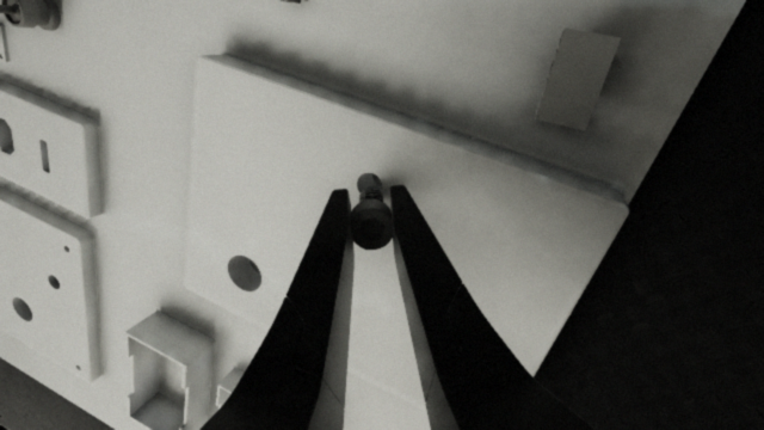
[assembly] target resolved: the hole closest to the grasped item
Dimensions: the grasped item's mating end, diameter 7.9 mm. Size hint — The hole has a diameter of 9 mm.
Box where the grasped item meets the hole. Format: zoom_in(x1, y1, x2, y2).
zoom_in(280, 140, 400, 260)
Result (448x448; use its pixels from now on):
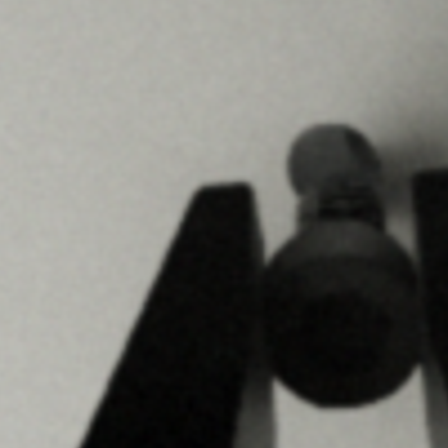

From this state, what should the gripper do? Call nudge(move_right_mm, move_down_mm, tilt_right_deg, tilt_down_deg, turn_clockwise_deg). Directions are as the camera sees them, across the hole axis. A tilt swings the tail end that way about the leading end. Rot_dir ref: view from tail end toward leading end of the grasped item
nudge(-1.9, -2.9, -22, 1, 0)

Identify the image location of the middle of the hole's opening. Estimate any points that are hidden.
[333, 171]

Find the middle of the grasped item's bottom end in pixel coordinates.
[339, 215]

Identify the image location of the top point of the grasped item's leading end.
[339, 172]

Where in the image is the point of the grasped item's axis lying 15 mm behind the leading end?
[341, 272]

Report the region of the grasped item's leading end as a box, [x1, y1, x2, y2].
[295, 173, 384, 257]

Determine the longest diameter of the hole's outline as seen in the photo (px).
99

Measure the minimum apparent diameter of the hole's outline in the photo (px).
87

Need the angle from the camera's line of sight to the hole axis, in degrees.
28

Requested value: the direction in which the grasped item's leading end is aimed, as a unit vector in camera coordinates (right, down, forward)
[-0.03, -0.34, 0.94]

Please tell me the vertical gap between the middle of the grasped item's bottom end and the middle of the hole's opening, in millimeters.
3

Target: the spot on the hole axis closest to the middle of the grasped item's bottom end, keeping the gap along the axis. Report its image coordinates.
[319, 182]

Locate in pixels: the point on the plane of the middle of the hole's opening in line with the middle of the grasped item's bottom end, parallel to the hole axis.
[353, 204]

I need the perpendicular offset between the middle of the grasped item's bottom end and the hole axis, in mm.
3
